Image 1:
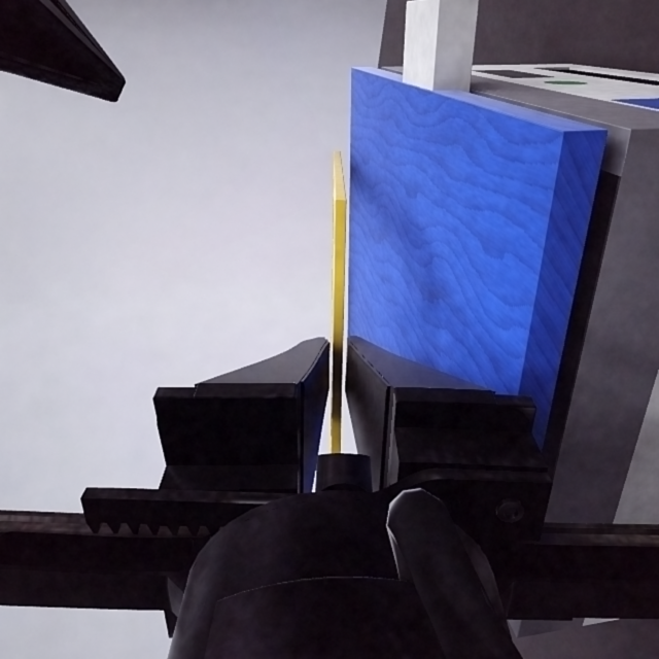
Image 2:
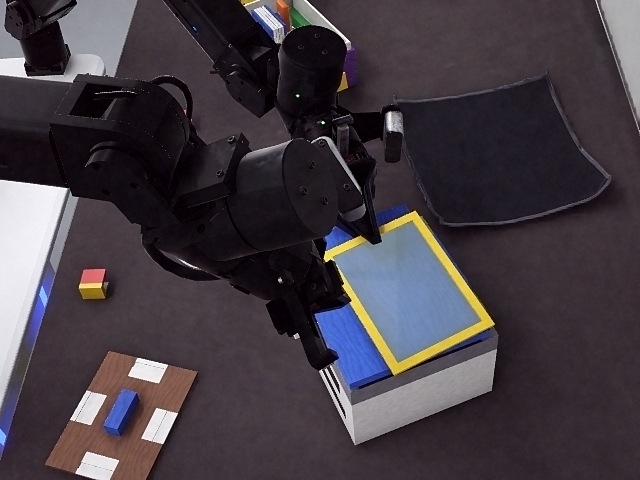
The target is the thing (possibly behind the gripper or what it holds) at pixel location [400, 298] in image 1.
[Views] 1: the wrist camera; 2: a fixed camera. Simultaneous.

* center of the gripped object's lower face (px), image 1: (339, 297)
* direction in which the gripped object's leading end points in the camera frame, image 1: [1.00, 0.01, 0.00]
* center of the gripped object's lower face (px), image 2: (405, 289)
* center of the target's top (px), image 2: (383, 284)
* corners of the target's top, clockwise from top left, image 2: (279, 246), (412, 200), (499, 326), (349, 384)
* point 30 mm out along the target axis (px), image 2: (383, 264)
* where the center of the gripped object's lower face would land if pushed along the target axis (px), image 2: (405, 301)
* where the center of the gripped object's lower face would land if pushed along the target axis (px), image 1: (380, 293)

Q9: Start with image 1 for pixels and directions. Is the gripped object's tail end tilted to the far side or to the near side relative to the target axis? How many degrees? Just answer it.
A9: far side, 10 deg

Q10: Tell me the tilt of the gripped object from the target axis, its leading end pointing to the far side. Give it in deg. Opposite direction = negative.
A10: -10

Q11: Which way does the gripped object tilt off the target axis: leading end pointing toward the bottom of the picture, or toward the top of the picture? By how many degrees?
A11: down, 5 deg

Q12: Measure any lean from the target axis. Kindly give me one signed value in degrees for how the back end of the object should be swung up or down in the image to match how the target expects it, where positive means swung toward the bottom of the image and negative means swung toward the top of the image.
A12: +5°

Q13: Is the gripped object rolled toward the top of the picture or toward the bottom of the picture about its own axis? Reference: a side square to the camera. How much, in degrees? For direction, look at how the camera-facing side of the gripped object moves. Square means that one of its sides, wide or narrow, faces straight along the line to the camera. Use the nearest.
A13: down, 19 deg

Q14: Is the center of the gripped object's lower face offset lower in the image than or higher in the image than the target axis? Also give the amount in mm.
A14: higher, 2.6 mm

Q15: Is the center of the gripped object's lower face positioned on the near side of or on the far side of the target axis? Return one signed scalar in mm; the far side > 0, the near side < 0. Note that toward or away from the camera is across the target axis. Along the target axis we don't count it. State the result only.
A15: 29.0

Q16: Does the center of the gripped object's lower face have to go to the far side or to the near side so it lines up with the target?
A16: near side

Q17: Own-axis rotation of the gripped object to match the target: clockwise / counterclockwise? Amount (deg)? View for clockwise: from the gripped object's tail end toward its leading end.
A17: clockwise, 5 deg

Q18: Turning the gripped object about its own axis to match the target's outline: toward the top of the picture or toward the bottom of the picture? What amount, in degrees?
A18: down, 5 deg

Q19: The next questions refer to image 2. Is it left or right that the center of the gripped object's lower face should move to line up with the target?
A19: left

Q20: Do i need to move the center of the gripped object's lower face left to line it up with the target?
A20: yes
